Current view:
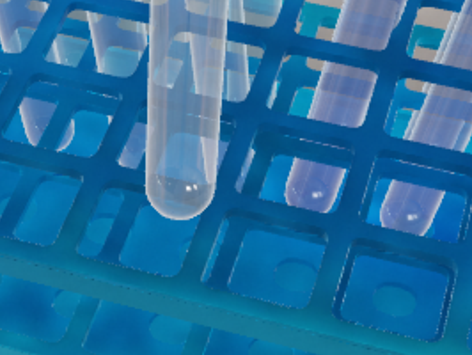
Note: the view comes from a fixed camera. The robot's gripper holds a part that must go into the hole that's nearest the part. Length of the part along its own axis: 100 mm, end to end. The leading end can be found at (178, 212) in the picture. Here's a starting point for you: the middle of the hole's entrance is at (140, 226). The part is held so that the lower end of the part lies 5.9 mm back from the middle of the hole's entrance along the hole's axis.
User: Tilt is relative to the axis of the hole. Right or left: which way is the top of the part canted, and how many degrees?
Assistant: Right, 3 degrees
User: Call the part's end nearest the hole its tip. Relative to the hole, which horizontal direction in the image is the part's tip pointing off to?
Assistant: Left
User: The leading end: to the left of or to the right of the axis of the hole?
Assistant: right
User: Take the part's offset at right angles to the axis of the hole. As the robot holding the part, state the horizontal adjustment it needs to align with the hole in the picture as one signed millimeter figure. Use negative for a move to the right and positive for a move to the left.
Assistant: +6.7 mm
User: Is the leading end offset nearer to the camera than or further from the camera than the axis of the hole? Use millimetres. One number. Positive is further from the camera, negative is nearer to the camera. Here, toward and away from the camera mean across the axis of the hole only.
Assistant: -1.9
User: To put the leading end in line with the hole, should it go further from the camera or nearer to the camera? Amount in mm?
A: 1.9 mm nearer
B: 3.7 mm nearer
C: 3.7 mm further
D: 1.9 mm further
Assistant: D
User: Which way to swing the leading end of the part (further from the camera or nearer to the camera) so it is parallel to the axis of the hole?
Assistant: further
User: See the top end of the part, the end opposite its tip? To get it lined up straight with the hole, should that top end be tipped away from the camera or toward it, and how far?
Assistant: Toward the camera, 11 degrees.
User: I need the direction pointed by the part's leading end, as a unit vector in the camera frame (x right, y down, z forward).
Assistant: [-0.03, 0.76, 0.64]
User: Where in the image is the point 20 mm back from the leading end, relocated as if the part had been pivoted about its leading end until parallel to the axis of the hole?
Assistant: (178, 131)
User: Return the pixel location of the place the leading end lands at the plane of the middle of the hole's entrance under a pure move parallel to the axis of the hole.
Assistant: (178, 234)
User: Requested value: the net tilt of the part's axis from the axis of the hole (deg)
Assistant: 12
